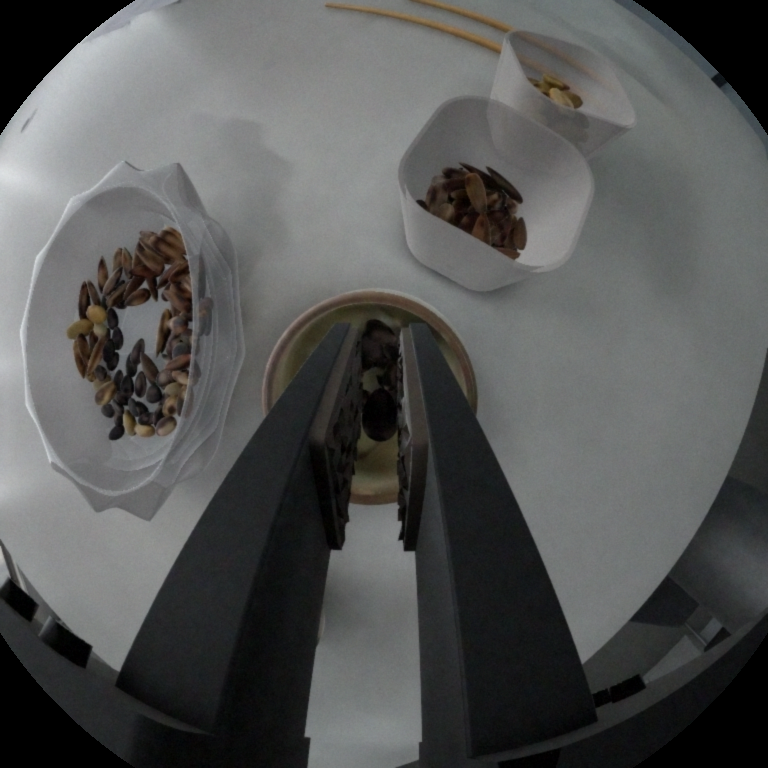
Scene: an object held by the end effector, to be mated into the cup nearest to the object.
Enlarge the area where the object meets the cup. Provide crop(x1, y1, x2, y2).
crop(250, 180, 620, 550)
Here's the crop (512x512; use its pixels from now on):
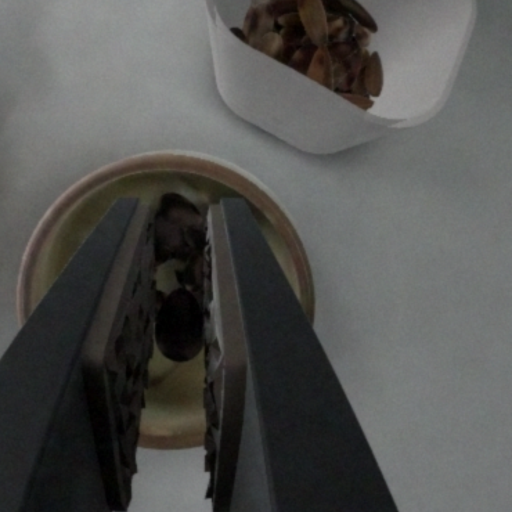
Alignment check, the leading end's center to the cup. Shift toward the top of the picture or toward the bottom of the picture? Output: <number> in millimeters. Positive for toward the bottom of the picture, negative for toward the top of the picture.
-2.2
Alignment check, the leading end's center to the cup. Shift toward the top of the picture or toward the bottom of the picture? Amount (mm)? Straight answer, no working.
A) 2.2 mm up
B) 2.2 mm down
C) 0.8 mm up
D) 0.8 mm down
A
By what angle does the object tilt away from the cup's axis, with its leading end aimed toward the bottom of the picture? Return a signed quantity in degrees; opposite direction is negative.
10
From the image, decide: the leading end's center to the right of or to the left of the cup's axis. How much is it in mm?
4.2 mm right
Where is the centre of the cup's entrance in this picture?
(161, 310)
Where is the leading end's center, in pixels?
(180, 324)
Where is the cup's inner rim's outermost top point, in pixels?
(161, 164)
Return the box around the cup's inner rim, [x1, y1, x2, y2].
[25, 165, 304, 442]
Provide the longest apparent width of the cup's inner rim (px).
280
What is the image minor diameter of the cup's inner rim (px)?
274
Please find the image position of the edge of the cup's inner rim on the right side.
(304, 310)
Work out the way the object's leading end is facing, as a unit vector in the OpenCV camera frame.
[-0.05, 0.07, 1.00]
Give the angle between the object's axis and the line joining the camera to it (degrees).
3
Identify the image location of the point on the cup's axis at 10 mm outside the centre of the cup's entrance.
(156, 319)
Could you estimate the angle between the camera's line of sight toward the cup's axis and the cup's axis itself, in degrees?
11
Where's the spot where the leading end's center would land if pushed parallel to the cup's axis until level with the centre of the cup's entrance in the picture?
(181, 321)
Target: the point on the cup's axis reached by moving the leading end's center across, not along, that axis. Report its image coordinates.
(159, 313)
